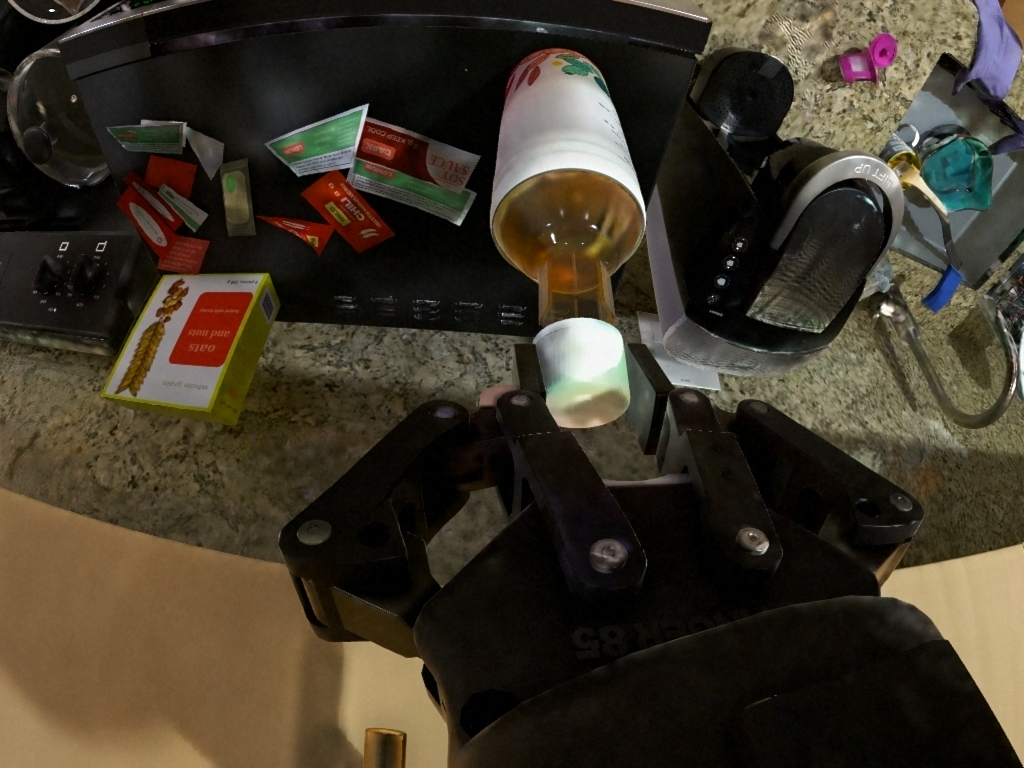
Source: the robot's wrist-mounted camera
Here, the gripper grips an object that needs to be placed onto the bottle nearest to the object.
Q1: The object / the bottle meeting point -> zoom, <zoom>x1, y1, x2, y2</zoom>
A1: <zoom>520, 240, 680, 400</zoom>
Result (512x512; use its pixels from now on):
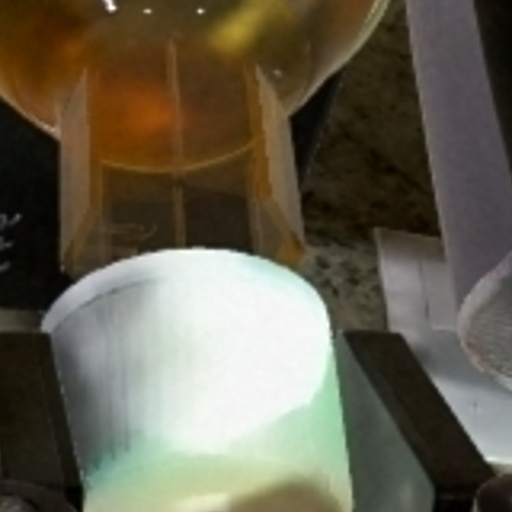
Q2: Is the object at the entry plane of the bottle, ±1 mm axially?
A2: no
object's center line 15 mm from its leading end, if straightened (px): (191, 454)
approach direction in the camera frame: [0.02, -0.83, 0.55]
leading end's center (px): (183, 339)
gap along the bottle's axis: 7.8 mm
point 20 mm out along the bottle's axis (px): (193, 408)
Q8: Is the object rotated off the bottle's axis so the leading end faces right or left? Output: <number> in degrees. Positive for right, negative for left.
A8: 0
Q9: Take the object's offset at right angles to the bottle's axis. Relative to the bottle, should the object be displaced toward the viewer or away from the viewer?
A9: Toward the viewer
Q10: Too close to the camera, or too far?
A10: Too far.
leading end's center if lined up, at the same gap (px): (187, 314)
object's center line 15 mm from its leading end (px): (190, 455)
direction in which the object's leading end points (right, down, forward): [0.02, -0.84, 0.54]
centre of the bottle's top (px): (183, 258)
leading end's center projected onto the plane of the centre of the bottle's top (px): (179, 283)
